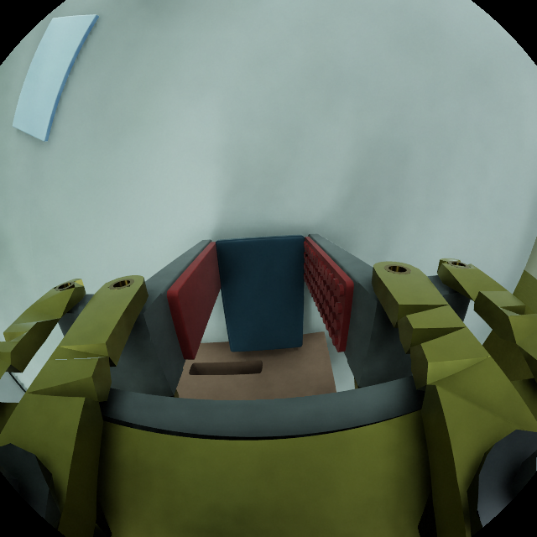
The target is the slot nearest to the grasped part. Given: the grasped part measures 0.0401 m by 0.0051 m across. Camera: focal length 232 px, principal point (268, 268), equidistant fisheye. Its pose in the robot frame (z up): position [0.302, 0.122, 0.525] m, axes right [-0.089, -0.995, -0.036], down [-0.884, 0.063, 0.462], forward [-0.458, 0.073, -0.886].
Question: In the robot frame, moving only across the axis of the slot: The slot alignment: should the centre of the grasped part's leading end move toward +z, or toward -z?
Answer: +z
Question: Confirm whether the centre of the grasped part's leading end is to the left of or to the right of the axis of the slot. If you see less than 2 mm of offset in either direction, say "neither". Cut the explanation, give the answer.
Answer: Right
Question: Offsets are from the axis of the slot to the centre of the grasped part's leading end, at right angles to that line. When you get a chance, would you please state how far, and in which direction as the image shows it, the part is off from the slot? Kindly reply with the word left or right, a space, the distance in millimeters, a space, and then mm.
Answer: right 26.5 mm
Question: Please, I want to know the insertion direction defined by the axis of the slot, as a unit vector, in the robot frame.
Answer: [-1.00, -0.09, 0.00]
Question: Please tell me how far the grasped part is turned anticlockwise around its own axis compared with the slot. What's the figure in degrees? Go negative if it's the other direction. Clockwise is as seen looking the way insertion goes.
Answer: 7
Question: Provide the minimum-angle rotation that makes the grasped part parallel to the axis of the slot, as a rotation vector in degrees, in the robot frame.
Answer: [1, -7, 7]
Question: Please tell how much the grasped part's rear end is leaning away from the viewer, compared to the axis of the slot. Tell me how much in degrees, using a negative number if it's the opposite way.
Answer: 4
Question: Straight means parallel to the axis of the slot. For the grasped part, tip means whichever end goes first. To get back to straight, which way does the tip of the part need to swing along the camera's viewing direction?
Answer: Away from the camera
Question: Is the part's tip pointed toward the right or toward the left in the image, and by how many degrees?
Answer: Toward the left, 10°
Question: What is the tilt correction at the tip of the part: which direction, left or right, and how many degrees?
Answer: Right, 10°
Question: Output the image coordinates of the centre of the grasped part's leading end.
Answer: (266, 348)
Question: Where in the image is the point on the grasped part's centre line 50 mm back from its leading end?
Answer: (261, 263)
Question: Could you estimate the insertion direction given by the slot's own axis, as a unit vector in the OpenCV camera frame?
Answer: [0.18, 0.88, 0.45]
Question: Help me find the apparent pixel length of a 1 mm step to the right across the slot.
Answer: 1.7
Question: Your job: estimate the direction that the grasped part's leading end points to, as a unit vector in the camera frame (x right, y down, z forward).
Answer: [0.05, 0.94, 0.34]
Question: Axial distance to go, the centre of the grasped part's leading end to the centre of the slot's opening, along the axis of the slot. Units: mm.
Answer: 6.6 mm
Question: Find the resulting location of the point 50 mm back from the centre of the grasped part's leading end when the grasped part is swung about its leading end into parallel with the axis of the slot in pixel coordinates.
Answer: (245, 270)
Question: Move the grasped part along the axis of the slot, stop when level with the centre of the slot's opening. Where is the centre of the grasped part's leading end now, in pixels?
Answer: (268, 355)
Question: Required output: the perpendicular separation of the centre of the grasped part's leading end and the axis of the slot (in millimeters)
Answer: 26.7 mm
